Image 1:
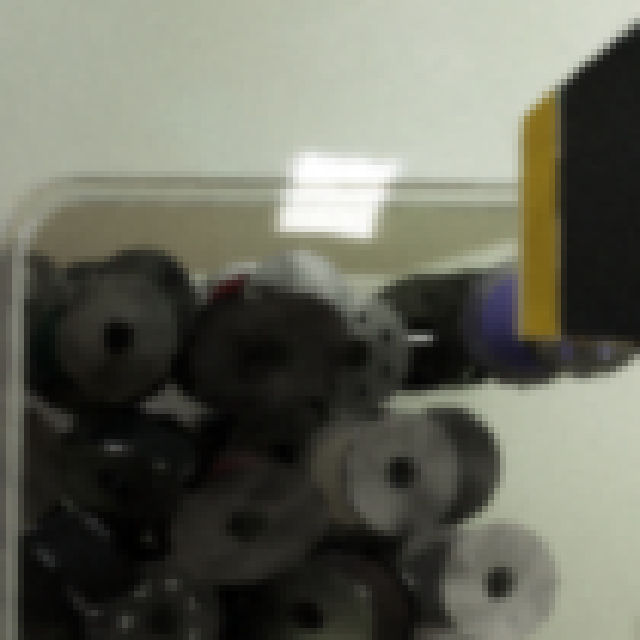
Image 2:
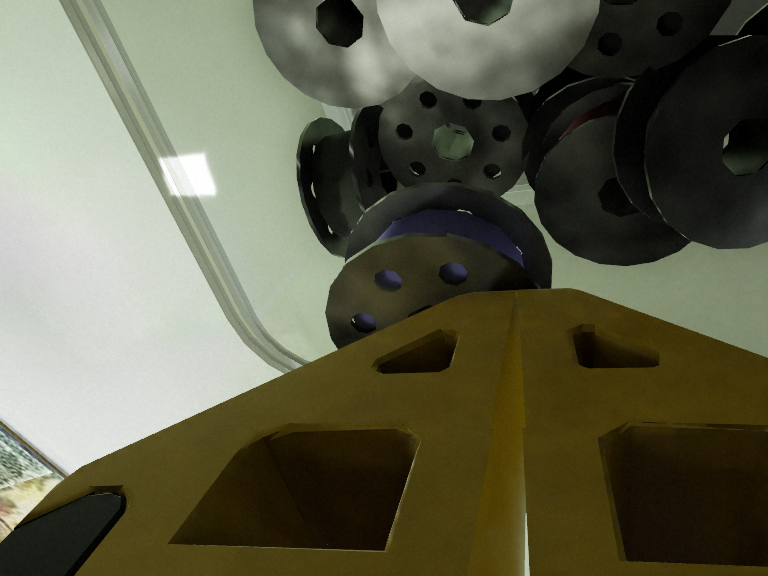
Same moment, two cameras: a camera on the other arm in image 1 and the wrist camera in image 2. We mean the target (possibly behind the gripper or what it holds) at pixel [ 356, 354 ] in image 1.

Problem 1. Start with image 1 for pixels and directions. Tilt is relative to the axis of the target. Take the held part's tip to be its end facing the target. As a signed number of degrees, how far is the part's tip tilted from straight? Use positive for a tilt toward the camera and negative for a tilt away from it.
-4°
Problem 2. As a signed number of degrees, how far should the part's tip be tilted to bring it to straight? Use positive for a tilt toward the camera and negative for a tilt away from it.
+4°
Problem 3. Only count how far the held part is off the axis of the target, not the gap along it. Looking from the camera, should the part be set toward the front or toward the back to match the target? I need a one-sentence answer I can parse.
It should be set toward the back.
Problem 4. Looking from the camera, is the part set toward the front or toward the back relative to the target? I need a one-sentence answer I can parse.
It is set toward the front.
